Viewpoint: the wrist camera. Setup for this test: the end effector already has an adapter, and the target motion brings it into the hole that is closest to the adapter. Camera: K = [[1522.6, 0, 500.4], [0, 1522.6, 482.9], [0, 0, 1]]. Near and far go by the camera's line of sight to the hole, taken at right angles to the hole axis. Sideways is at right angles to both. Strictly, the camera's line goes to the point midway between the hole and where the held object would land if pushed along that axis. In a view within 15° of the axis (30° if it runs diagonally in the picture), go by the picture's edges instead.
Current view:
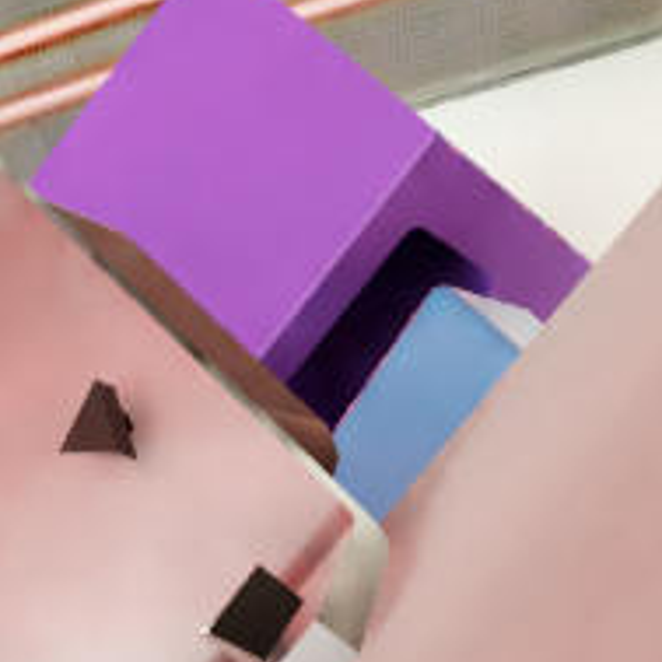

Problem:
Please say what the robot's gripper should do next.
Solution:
Turn the adapter 8° clockwise, as seen from its rear end. Then slide it straight in.
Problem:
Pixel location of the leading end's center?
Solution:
[385, 414]
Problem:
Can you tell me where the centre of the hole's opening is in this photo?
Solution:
[354, 382]
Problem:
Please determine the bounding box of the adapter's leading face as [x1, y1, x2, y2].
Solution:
[251, 276, 513, 534]
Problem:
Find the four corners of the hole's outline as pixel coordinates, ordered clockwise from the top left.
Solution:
[414, 221], [498, 280], [303, 521], [198, 493]
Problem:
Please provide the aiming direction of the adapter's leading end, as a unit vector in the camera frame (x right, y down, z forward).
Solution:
[-0.67, -0.63, 0.40]
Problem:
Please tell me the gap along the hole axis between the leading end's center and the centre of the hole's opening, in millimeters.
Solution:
5.8
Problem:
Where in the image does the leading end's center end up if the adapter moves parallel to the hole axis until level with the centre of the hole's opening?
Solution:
[354, 384]
